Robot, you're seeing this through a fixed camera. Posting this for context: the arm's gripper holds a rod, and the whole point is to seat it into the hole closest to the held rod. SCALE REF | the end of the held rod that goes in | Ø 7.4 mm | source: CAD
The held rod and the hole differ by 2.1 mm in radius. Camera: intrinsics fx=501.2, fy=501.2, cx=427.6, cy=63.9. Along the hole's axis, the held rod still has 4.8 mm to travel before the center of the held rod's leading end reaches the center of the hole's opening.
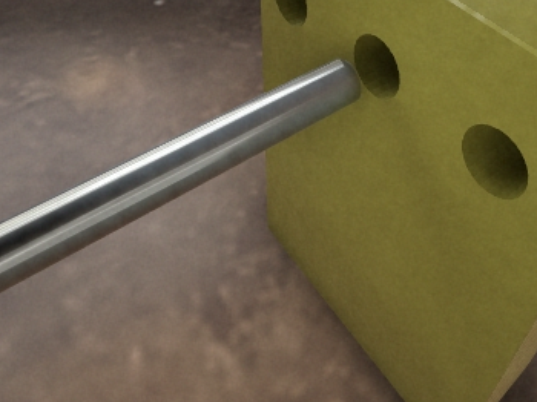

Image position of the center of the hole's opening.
(375, 67)
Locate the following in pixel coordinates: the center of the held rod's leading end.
(353, 76)
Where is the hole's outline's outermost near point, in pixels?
(395, 59)
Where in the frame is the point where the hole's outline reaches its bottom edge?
(389, 99)
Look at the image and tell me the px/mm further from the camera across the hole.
3.4
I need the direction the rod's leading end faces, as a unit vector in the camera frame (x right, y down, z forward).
[0.79, -0.43, 0.45]
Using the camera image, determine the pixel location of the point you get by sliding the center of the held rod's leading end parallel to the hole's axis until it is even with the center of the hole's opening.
(376, 66)
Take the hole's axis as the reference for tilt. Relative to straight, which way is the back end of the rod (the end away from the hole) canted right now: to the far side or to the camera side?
Far side
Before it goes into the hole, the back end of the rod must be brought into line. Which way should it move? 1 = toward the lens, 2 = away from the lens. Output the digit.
1
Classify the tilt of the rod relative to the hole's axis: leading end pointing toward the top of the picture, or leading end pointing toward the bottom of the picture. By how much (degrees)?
3.7 degrees up
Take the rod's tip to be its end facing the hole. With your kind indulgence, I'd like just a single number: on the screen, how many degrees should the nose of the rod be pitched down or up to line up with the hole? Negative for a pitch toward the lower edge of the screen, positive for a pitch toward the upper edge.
-3.7°
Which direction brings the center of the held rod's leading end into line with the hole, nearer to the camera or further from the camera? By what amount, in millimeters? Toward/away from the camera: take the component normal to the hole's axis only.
0.2 mm further
